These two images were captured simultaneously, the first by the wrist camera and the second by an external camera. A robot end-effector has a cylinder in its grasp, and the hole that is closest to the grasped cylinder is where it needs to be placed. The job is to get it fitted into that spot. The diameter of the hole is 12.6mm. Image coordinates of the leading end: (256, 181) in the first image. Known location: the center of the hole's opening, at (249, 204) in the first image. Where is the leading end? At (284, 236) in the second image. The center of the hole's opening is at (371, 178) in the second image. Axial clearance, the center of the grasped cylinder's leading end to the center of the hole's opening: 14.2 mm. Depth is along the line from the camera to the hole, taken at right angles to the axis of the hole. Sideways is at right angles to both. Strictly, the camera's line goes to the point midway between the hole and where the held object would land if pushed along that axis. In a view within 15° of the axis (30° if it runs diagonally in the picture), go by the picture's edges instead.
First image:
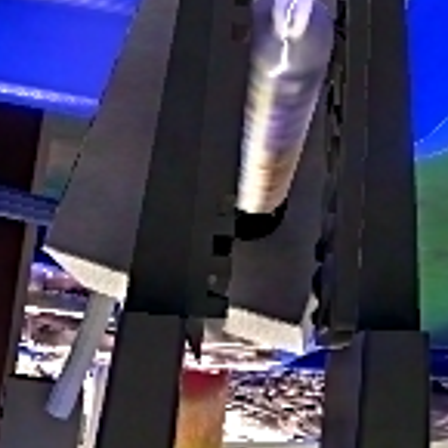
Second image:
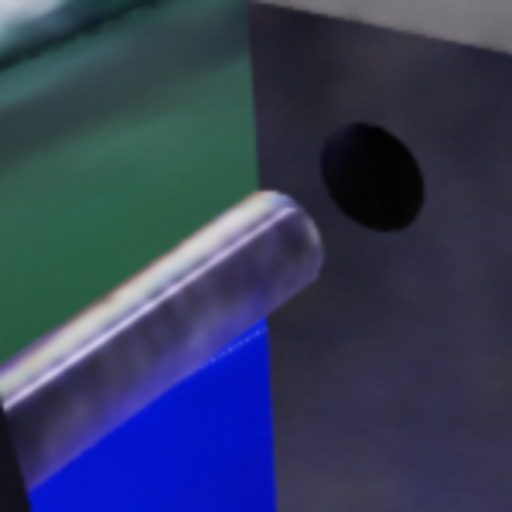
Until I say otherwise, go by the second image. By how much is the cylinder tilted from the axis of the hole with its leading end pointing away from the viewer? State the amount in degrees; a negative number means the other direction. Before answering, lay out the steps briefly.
If it were straight, the cylinder would be seen about 44° from end-on
It's seen about 51° from end-on
Its back end leans 51 - 44 = 7° away from the viewer, so its leading end points toward the viewer
Final answer: -7
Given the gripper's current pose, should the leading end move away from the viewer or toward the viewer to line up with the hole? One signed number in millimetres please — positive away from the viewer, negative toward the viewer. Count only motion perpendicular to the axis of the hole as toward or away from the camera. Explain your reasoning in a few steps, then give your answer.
The second image: leading end at (284, 236), hole at (371, 178)
The first image: leading end at (256, 181), hole at (249, 204)
Let g be the gap along the axis, d the offset away from the second image's camera, and s the offset downward in the second image
s ≈ -1.3 mm
In the second image it looks 10.5 mm out along the axis: 0.65 g + 0.76 d = 10.5
In the first image it looks 1.9 mm across the axis (right is positive): 0.96 d - 0.27 s = 1.9
Solving: g = 14.3 mm, d = 1.6 mm
Final answer: -1.6
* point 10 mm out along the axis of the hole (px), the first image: (245, 187)
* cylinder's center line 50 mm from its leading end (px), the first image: (283, 49)
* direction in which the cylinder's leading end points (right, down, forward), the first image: [0.03, 0.48, 0.87]
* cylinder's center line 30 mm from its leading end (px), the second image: (74, 386)
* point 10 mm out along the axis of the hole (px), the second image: (323, 220)
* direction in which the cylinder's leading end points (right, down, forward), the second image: [0.69, -0.43, 0.58]
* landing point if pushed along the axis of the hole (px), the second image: (355, 175)
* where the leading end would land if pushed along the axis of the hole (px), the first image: (261, 206)
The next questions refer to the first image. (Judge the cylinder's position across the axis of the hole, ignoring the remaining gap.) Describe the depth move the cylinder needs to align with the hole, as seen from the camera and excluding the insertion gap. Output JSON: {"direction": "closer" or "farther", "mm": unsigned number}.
{"direction": "farther", "mm": 0.8}
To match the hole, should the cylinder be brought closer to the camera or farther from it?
Farther
